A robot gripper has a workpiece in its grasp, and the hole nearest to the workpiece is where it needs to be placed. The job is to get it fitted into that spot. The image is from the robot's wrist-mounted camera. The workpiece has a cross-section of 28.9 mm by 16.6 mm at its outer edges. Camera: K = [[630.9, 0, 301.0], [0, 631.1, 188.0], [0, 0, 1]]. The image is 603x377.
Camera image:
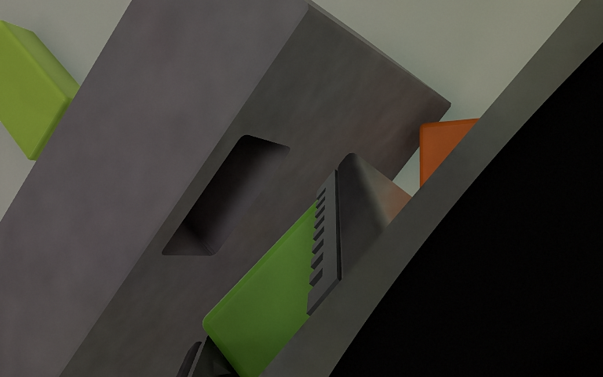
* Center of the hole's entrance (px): [227, 199]
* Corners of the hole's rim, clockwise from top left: [243, 133], [292, 147], [214, 255], [159, 255]
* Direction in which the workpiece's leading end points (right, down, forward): [-0.63, -0.64, 0.45]
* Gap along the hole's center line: 25.5 mm
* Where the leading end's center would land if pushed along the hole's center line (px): [192, 163]
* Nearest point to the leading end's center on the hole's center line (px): [310, 288]
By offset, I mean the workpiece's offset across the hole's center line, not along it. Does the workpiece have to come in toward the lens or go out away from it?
out
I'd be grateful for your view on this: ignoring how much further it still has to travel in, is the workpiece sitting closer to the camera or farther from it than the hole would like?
closer
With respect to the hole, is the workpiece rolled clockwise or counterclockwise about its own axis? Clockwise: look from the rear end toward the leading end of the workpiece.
Clockwise
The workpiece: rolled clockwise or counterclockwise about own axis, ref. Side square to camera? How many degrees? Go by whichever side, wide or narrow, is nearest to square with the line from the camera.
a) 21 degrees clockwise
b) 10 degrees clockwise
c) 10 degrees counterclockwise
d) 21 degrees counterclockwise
c
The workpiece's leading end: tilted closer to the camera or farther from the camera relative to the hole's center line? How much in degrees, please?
0 degrees
